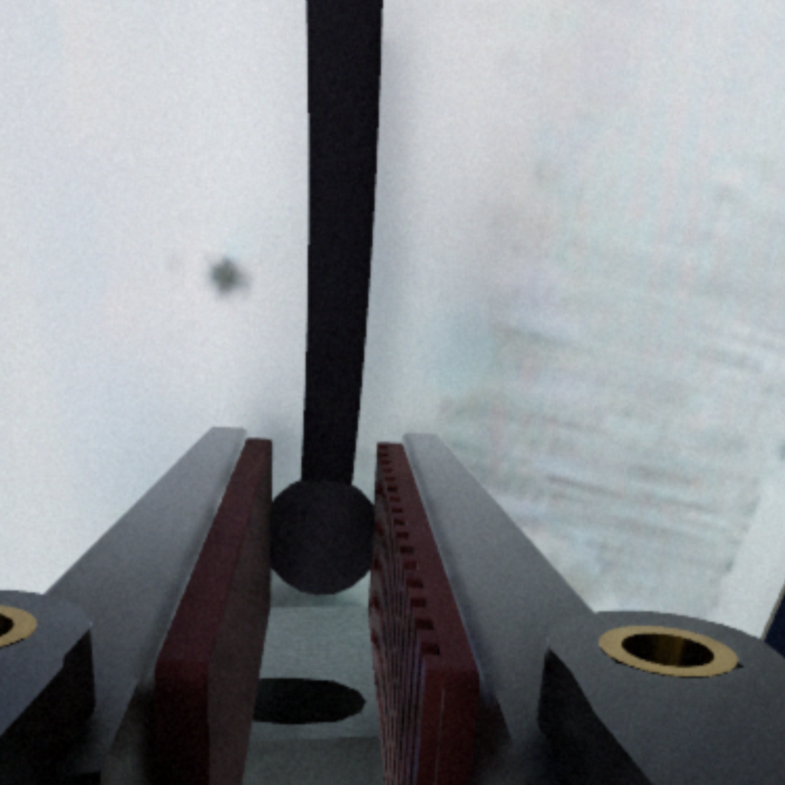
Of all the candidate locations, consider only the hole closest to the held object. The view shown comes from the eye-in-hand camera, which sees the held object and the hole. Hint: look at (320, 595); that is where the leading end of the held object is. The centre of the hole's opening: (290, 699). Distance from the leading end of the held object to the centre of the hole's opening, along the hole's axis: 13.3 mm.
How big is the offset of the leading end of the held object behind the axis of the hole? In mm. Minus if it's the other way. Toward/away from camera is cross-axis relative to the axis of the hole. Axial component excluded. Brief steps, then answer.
Leading end at (320, 595), hole at (290, 699)
Gap along the axis ≈ 13.3 mm
Pushed straight in, it lands at (318, 694)
Its miss has a component of 6.1 px away from the viewer
Scale that way ≈ 3.05 px/mm
Offset = 6.1 / 3.05 = 2.0 mm
Answer: 2.0
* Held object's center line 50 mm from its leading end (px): (331, 137)
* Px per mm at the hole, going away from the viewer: 3.1
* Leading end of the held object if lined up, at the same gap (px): (291, 599)
